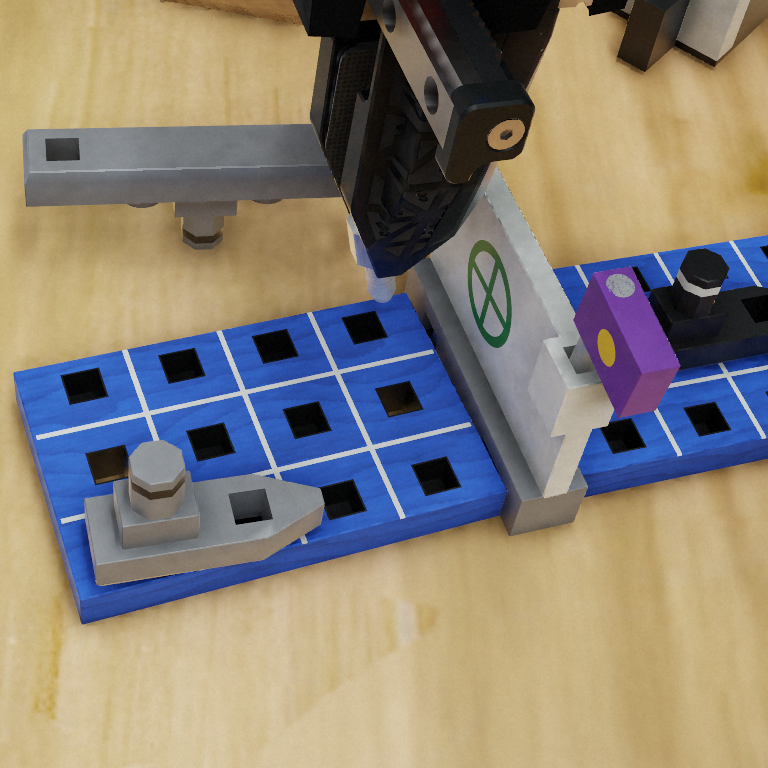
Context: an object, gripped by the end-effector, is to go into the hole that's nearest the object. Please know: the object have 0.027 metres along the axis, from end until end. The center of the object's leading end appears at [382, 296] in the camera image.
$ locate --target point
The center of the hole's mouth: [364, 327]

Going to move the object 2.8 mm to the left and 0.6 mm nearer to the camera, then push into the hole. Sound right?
Not yet. Swing the object's top 11° to the right and 4° further from the camera, pivoting on its bottom. Then make that move, and guide it straight in.
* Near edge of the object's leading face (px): [381, 305]
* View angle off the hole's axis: 42°
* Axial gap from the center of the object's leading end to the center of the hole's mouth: 10.8 mm
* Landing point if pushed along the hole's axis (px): [376, 327]
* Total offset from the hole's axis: 2.9 mm
